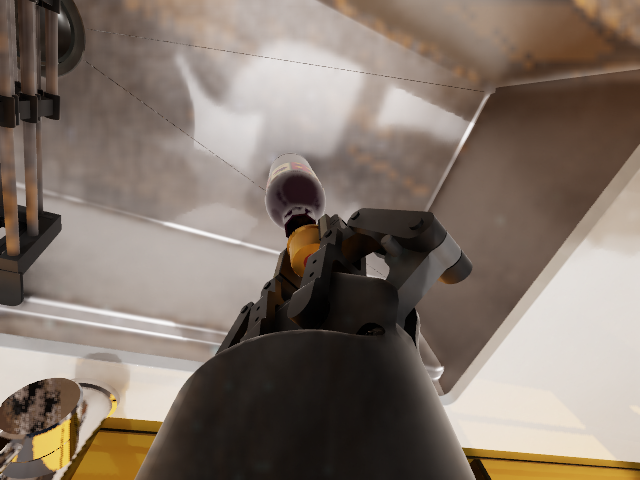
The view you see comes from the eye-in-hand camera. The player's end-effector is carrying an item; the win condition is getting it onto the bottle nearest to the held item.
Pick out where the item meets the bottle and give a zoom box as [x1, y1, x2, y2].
[250, 180, 350, 280]
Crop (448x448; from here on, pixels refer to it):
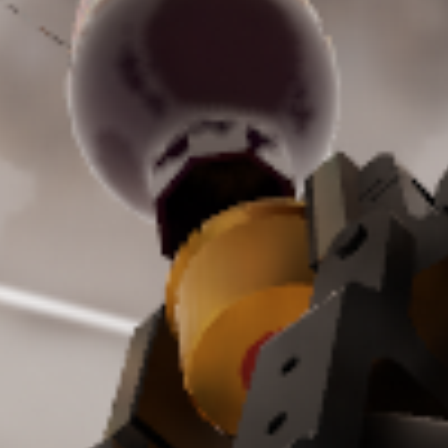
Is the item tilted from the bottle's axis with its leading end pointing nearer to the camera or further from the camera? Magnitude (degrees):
7 deg nearer
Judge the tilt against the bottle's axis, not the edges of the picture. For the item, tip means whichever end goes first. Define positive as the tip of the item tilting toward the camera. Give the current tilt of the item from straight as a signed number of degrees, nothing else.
7
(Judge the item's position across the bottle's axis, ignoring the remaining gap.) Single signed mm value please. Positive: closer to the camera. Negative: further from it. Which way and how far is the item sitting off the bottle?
-3
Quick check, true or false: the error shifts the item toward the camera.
False
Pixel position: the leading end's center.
(271, 292)
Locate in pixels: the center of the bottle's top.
(227, 218)
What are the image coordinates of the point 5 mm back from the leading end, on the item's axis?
(276, 309)
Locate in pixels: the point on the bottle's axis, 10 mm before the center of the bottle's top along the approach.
(231, 241)
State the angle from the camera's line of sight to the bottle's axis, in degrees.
23
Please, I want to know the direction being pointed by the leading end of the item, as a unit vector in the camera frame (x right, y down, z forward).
[-0.15, -0.52, 0.84]
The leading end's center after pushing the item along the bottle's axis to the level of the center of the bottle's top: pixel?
(256, 226)
